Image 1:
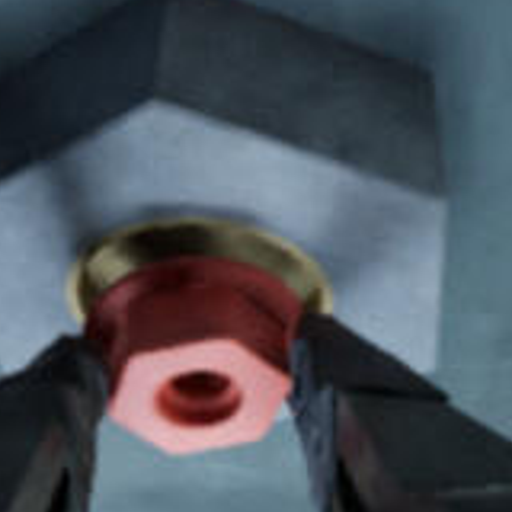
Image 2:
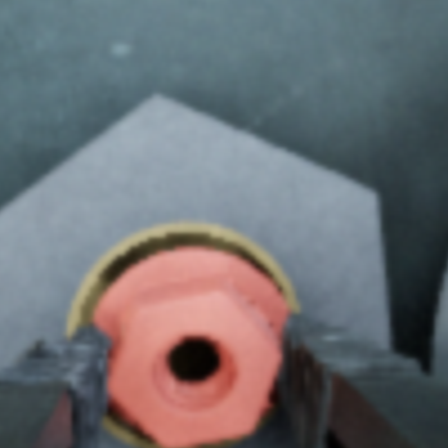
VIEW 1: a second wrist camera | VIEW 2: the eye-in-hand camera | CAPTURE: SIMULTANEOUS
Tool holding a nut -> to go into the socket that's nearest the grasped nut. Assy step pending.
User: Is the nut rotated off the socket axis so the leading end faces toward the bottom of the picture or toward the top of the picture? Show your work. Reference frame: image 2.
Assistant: Leading end at (192, 347)
10 mm back along its center line: (194, 368)
If it were straight, that would be at (201, 358)
The difference has a component of 9.6 px toward the bottom of the picture
At about 6.22 px/mm, that's 9.6 / 6.22 = 1.5 mm
Its back end leans asin(1.5 / 10) = 9° that way, so its leading end points toward the top of the picture
Final answer: Up
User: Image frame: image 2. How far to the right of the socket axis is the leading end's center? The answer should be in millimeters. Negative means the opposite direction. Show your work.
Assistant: Leading end at (192, 347), socket at (186, 342)
Gap along the axis ≈ 5.8 mm
Pushed straight in, it lands at (187, 340)
Its miss has a component of 1.3 px to the right
Scale that way ≈ 5.71 px/mm
Offset = 1.3 / 5.71 = 0.2 mm
Final answer: 0.2
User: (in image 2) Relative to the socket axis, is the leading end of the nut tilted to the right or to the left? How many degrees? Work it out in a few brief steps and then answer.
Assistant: Leading end at (192, 347)
10 mm back along its center line: (194, 368)
If it were straight, that would be at (201, 358)
The difference has a component of 7.1 px to the left
At about 6.32 px/mm, that's 7.1 / 6.32 = 1.1 mm
Its back end leans asin(1.1 / 10) = 6° that way, so its leading end points to the right
Final answer: 6° right
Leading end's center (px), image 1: (195, 335)
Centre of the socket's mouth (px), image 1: (199, 303)
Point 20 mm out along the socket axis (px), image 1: (190, 415)
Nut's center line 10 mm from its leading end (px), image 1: (198, 385)
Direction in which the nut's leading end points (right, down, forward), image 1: [-0.05, -0.67, 0.74]
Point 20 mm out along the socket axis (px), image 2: (204, 365)
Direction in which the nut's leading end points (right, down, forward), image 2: [0.01, -0.16, 0.99]
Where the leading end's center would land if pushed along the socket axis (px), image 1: (197, 304)
